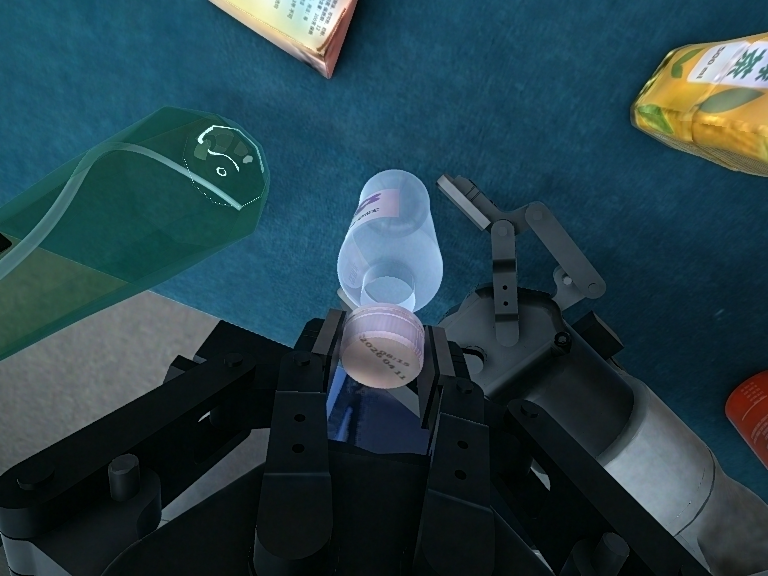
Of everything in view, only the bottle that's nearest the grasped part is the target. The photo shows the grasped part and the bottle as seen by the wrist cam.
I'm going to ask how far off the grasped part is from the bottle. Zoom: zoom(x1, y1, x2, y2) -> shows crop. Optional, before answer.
zoom(310, 240, 470, 400)
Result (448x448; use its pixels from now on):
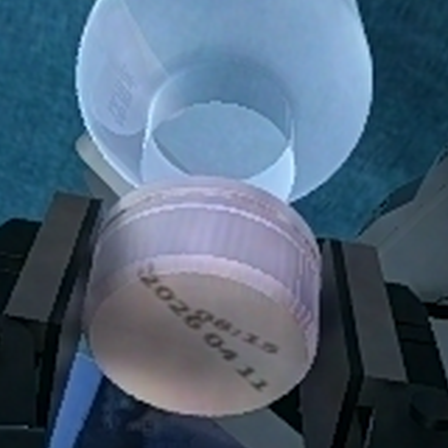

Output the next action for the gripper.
Swing the grasped part's rear end 10.7° towards the camera, pivoting on its leading end. Shift the grasped part 1.7 mm towards the camera. Then push it straight on.

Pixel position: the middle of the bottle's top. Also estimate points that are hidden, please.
(217, 170)

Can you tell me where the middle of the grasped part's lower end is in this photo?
(207, 258)

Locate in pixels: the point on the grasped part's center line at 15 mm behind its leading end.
(196, 337)

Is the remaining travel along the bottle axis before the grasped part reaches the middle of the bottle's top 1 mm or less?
No

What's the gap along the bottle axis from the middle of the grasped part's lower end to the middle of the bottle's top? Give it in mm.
22.5 mm

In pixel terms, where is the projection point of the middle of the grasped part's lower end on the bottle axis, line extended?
(209, 249)

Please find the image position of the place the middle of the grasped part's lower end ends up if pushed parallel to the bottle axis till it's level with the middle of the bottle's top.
(215, 179)
